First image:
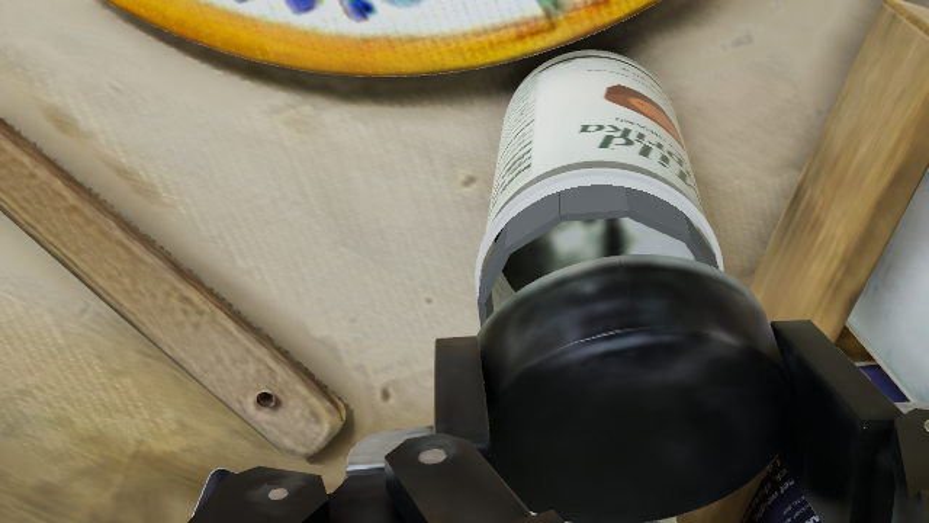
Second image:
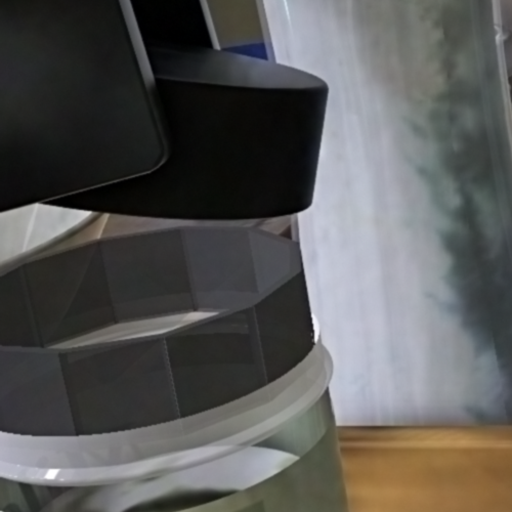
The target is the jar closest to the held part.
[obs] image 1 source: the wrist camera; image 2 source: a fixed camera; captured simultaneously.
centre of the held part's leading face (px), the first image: (618, 363)
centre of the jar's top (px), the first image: (600, 322)
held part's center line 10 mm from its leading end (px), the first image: (628, 410)
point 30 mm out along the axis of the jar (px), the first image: (608, 420)
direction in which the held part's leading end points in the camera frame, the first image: [-0.05, -0.68, 0.73]
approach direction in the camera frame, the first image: [0.08, -0.45, 0.89]
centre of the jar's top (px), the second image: (127, 282)
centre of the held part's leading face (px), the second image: (109, 174)
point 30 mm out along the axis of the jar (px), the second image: (80, 51)
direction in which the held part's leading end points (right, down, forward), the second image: [-0.17, 0.97, 0.18]
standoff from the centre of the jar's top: 13.8 mm
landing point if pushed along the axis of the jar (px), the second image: (130, 276)
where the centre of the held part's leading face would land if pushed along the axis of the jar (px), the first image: (614, 323)

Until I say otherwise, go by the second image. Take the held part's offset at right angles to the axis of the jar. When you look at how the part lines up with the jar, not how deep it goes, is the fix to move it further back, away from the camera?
No

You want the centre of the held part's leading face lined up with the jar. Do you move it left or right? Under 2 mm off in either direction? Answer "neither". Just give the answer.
neither

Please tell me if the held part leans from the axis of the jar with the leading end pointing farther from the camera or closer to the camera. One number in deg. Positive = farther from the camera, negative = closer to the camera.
-3
